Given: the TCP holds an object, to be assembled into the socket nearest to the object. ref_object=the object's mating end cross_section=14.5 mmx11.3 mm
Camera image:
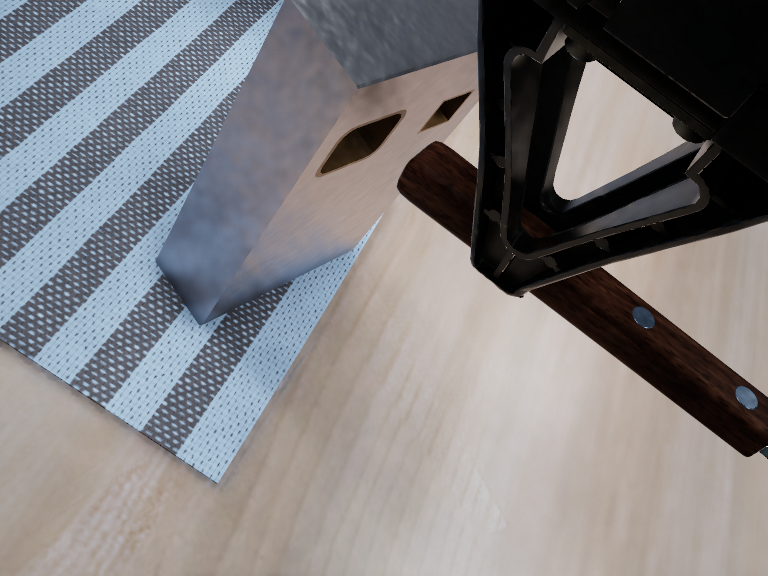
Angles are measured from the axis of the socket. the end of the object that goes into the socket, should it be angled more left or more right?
right
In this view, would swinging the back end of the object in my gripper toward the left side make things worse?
No
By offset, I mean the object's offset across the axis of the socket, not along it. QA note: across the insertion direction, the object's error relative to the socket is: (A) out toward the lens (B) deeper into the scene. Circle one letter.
B
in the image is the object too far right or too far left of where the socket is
too far right
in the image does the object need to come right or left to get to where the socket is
left
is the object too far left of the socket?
no
